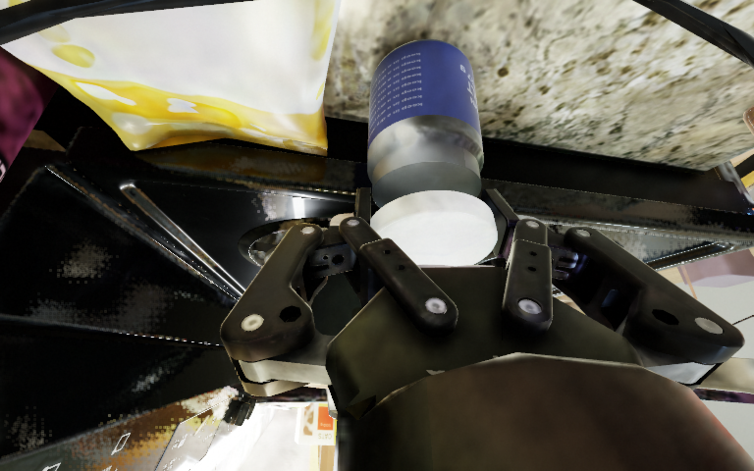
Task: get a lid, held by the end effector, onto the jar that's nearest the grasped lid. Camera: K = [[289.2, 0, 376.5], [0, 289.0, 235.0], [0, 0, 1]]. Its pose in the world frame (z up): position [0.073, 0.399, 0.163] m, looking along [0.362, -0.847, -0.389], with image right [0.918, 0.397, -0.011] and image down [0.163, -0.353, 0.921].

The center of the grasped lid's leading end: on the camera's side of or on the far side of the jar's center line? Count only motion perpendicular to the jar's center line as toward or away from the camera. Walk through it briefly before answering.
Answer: Leading end at (428, 231), jar at (425, 195)
Gap along the axis ≈ 19.4 mm
Pushed straight on, it lands at (426, 199)
Its miss has a component of 4.1 px away from the camera
Scale that way ≈ 0.91 px/mm
Offset = 4.1 / 0.91 = 4.5 mm
Final answer: far side
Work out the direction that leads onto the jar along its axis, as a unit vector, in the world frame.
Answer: [0.00, 0.00, -1.00]
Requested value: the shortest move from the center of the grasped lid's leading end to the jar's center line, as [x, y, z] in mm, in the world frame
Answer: [-3.0, 3.4, 0.0]
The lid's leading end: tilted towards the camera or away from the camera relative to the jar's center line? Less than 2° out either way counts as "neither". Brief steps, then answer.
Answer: If it were straight, the lid would be seen about 67° from end-on
It's seen about 57° from end-on
Its back end leans 67 - 57 = 10° towards the camera, so its leading end points away from the camera
Final answer: away
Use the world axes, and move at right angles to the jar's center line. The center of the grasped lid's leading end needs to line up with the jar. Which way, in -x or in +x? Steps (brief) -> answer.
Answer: Move right ≈ -0.5 mm, along [0.83, 0.56, 0.00]
Move away from the camera ≈ -4.5 mm, along [0.56, -0.83, 0.00]
x: -0.5 × 0.83 + -4.5 × 0.56 = -2.9 mm
Final answer: -x
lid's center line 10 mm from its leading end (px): (430, 247)
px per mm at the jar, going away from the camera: 0.9
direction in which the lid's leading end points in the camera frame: [-0.01, -0.84, 0.54]
